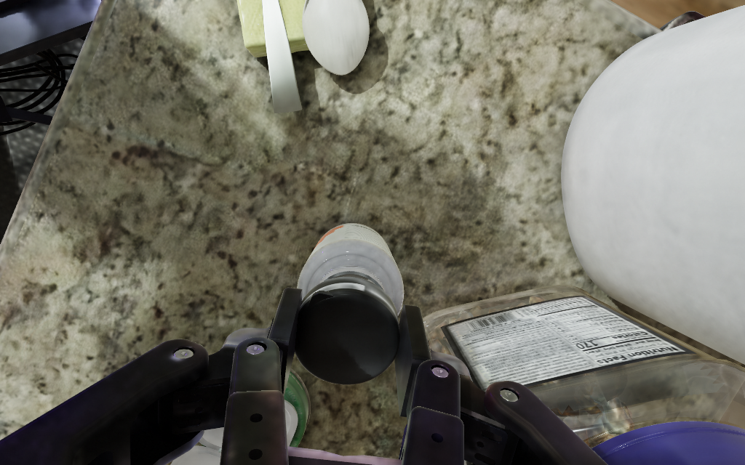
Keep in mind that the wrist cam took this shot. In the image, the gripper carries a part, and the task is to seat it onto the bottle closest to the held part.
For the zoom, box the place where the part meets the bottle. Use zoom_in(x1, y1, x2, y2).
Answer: zoom_in(250, 240, 410, 400)
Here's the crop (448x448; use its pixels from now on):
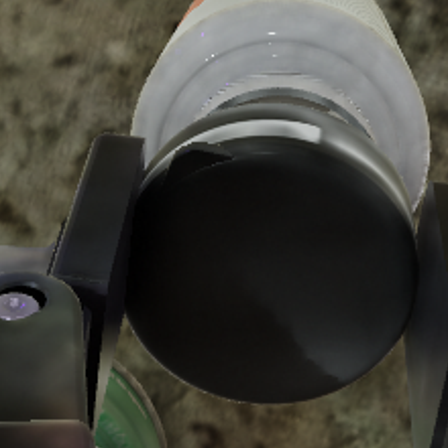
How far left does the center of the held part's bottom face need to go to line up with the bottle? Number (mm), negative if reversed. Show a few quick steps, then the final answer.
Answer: Leading end at (272, 228), bottle at (278, 192)
Gap along the axis ≈ 5.3 mm
Pushed straight on, it lands at (273, 215)
Its miss has a component of 3.8 px left
Scale that way ≈ 6.84 px/mm
Offset = 3.8 / 6.84 = 0.6 mm
So: -0.6
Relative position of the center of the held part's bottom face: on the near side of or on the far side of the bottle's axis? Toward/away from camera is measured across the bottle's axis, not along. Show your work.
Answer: Leading end at (272, 228), bottle at (278, 192)
Gap along the axis ≈ 5.3 mm
Pushed straight on, it lands at (273, 215)
Its miss has a component of 23.2 px to the far side
Scale that way ≈ 6.58 px/mm
Offset = 23.2 / 6.58 = 3.5 mm
So: far side
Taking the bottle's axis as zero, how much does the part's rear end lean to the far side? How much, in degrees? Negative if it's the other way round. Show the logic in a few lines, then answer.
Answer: Leading end at (272, 228)
10 mm back along its center line: (268, 267)
If it were straight, that would be at (271, 253)
The difference has a component of 15.2 px to the far side
At about 7.16 px/mm, that's 15.2 / 7.16 = 2.1 mm
Its rear end leans asin(2.1 / 10) = 12° that way, so its leading end points to the near side
So: 12
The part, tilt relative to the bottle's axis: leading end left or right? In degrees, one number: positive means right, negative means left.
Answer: 2
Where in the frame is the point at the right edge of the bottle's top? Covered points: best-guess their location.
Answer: (387, 197)
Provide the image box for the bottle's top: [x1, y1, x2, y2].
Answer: [169, 87, 386, 296]
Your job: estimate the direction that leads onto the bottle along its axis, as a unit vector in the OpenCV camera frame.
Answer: [-0.04, -0.13, 0.99]
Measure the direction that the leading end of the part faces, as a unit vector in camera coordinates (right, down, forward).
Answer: [0.00, -0.33, 0.94]
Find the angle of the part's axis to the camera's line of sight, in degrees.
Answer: 32
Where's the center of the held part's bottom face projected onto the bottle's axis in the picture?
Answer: (278, 204)
